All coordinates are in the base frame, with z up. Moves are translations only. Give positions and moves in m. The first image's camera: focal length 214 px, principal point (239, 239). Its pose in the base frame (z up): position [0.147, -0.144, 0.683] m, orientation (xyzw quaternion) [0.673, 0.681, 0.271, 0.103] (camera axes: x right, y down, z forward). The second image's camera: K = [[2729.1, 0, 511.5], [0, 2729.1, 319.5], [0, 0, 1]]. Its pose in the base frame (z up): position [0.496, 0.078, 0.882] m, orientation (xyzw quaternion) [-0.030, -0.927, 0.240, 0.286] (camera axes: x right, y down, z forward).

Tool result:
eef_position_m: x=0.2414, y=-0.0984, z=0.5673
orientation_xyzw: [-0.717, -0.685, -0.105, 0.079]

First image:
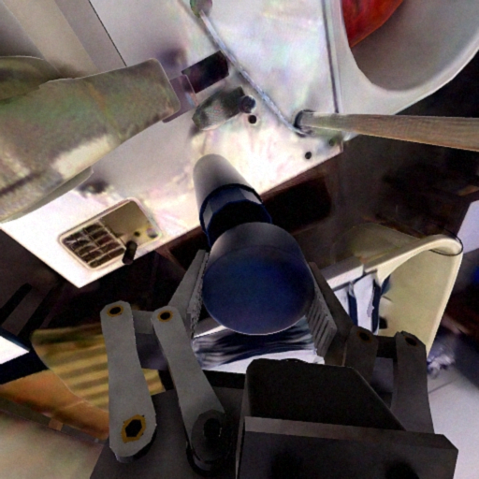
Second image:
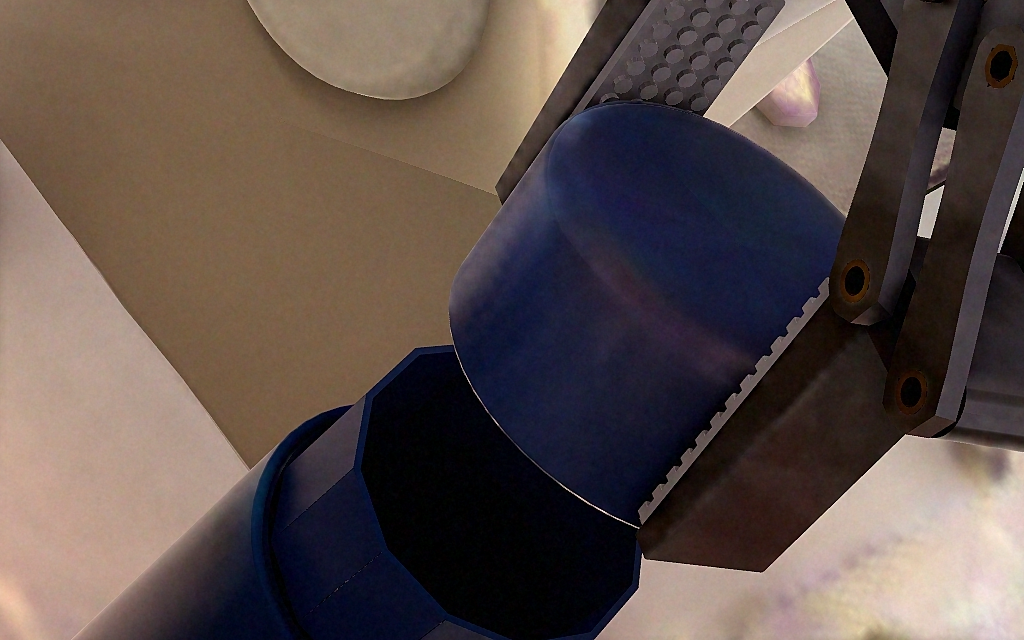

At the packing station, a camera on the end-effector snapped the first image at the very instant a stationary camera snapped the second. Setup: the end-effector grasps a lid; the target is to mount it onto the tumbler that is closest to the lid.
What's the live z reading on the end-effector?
0.5673
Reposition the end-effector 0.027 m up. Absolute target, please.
x=0.2414, y=-0.0984, z=0.5943
